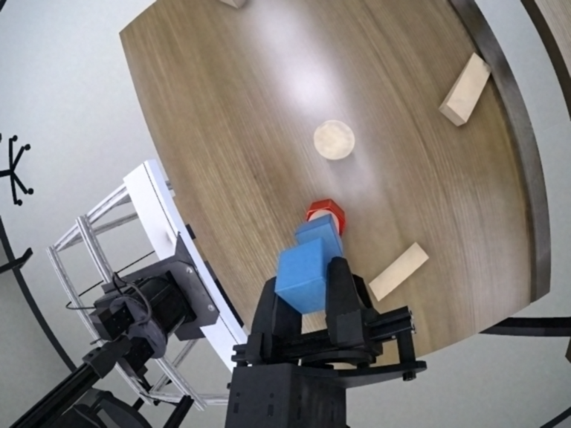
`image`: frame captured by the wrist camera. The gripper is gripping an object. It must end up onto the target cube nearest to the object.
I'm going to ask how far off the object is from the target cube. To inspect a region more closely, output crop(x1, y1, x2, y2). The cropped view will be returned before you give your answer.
crop(250, 170, 390, 310)
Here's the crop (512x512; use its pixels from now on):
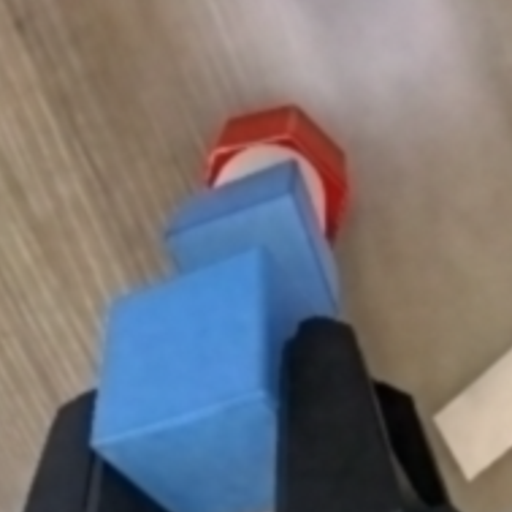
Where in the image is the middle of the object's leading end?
(228, 324)
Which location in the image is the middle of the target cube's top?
(251, 277)
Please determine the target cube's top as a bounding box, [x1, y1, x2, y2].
[161, 188, 341, 359]
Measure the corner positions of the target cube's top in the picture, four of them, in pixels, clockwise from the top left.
(161, 235), (293, 188), (341, 318), (212, 359)
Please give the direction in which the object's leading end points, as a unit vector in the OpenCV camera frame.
[0.08, -0.65, 0.76]
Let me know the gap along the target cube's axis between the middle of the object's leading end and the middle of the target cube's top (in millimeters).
33.4 mm
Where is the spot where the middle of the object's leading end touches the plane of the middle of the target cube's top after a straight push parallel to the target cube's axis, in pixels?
(244, 257)
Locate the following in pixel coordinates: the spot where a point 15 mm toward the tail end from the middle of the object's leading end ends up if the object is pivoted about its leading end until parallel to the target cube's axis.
(219, 364)
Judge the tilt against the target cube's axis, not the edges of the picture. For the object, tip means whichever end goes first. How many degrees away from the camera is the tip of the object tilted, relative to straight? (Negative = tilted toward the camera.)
-25°
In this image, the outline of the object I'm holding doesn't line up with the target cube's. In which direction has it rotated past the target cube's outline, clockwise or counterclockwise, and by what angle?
Counterclockwise, 7°.
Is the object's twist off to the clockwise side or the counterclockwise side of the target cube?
counterclockwise
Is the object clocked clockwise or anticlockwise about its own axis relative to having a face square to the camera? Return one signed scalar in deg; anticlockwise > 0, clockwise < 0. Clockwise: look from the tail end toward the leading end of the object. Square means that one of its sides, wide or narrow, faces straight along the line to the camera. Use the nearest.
+30
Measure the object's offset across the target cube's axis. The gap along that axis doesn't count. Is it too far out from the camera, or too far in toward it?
Too far in toward the camera, 3.9 mm.
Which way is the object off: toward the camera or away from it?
Toward the camera, 3.9 mm.
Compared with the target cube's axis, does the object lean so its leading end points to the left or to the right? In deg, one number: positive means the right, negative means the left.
-9
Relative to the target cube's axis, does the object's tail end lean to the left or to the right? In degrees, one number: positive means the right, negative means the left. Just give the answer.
+9
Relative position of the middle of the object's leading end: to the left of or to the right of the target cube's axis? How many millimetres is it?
Left, 2.3 mm
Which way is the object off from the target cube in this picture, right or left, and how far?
Left, 2.3 mm
